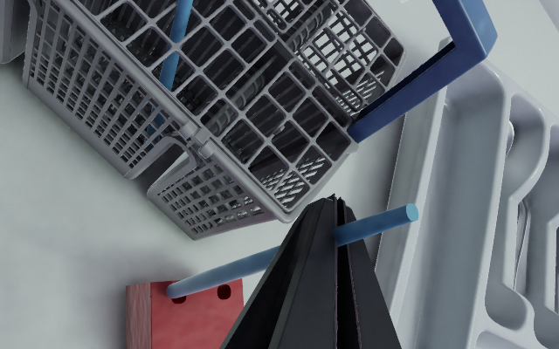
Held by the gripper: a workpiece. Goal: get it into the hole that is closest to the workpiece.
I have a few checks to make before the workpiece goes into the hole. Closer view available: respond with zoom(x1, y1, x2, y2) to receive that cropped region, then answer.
zoom(120, 249, 220, 349)
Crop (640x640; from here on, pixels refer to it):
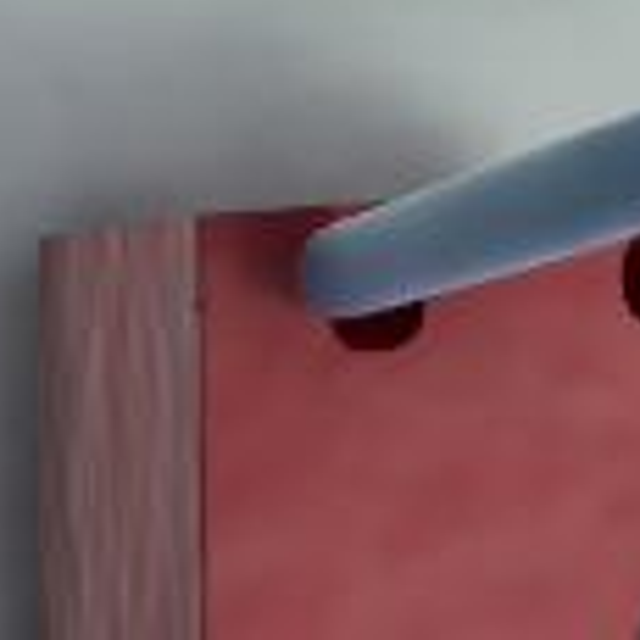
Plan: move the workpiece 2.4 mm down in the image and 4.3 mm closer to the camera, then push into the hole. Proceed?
Not yet. That move goes the wrong way. Swing the workpiece's rear end 4 degrees down in the image and 4 degrees farther from the camera, pivoting on its leading end. Move the workpiece 2.4 mm down in the image and 4.3 mm farther from the camera. Then push it straight in.
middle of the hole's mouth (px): (376, 300)
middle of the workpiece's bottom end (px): (341, 272)
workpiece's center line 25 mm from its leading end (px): (426, 244)
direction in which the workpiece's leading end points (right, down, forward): [-0.44, 0.30, 0.85]
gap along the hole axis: 4.1 mm
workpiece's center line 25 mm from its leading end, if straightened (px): (447, 263)
